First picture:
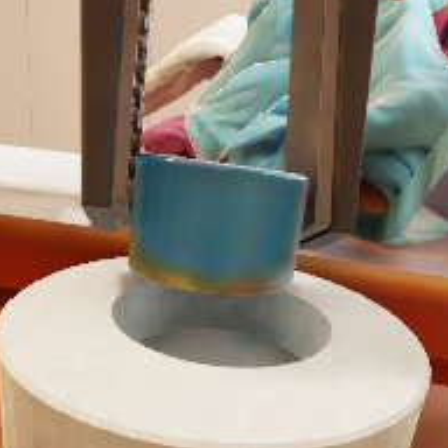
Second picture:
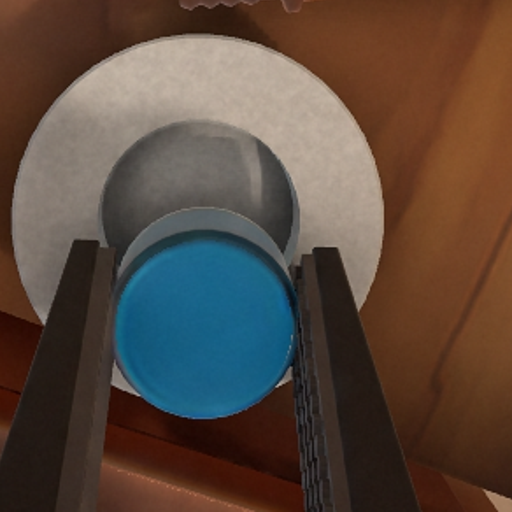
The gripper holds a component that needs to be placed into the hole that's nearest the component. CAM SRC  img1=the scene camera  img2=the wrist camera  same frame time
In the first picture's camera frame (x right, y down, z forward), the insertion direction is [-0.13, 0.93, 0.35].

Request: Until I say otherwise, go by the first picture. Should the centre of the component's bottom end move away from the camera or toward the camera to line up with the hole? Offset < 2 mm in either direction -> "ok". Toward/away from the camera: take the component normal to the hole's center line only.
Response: Toward

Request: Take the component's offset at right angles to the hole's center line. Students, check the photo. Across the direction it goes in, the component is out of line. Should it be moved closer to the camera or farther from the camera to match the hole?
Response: Closer

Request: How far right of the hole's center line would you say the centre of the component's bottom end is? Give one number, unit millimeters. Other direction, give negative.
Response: -3

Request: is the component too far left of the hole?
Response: yes
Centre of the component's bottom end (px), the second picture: (203, 293)
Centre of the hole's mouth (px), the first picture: (224, 312)
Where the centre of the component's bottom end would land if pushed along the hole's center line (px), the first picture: (210, 286)
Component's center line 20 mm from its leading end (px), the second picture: (204, 326)
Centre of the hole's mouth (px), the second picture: (199, 220)

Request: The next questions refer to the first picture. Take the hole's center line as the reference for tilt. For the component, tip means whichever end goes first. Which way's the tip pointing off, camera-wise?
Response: Toward the camera.

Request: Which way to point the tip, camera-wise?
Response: Away from the camera.
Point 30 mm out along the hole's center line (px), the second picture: (202, 247)
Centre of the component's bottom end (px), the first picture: (212, 270)
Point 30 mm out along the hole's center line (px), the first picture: (246, 130)
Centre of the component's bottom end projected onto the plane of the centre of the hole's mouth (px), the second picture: (203, 289)
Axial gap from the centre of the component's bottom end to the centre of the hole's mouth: 3 mm
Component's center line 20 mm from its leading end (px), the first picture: (223, 166)
